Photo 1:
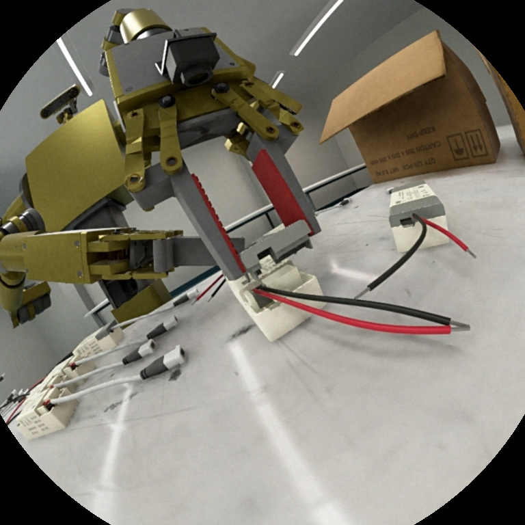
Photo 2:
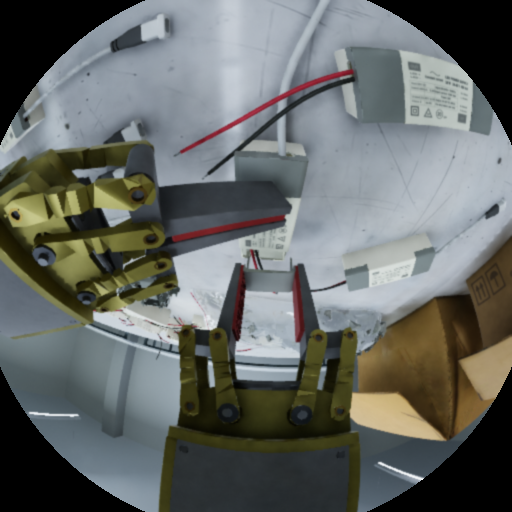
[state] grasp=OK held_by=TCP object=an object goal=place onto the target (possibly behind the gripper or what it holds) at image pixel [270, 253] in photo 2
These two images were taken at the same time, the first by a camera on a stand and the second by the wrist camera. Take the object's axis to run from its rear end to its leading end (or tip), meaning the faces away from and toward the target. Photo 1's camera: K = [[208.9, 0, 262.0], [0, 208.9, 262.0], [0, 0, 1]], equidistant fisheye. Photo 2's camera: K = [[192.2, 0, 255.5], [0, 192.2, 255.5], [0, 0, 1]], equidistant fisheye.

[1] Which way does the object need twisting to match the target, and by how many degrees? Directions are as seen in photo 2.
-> Clockwise, 4.4°

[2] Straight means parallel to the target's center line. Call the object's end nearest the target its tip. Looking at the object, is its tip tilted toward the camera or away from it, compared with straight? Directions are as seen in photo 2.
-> away

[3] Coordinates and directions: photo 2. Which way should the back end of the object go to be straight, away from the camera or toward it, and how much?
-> Away from the camera, 10.5 degrees.

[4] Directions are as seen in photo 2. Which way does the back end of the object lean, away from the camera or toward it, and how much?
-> Toward the camera, 10.5 degrees.

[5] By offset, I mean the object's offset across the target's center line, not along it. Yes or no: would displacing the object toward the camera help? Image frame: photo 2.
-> Yes

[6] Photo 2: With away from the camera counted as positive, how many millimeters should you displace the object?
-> -9.1 mm
